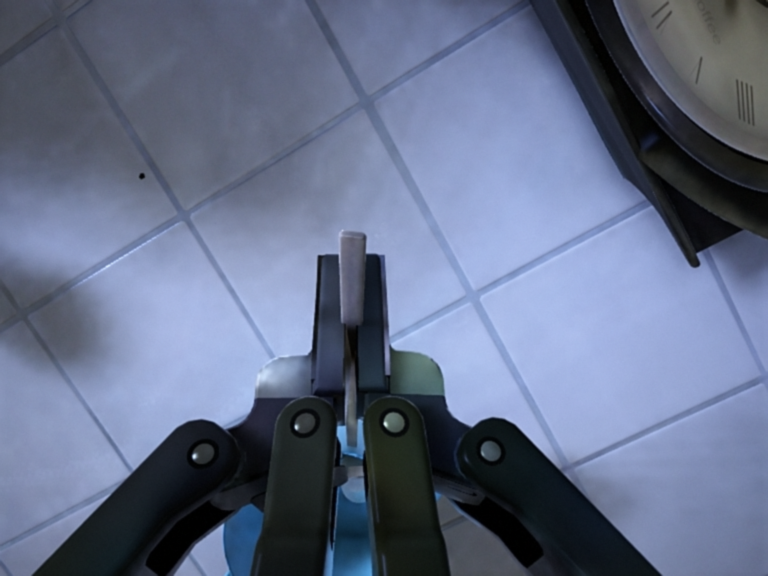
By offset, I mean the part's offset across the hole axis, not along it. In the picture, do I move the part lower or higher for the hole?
Move it lower in the picture.
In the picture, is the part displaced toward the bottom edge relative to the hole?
No
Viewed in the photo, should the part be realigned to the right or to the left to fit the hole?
Right
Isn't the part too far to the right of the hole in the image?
No
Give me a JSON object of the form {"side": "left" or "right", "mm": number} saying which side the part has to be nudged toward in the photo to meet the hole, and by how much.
{"side": "right", "mm": 0.9}
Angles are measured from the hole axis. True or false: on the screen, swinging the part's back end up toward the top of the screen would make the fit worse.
False
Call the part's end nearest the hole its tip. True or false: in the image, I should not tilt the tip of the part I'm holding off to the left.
True
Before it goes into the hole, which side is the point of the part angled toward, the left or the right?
It's angled toward the left.
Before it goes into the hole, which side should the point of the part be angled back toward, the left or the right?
It should be angled back toward the right.
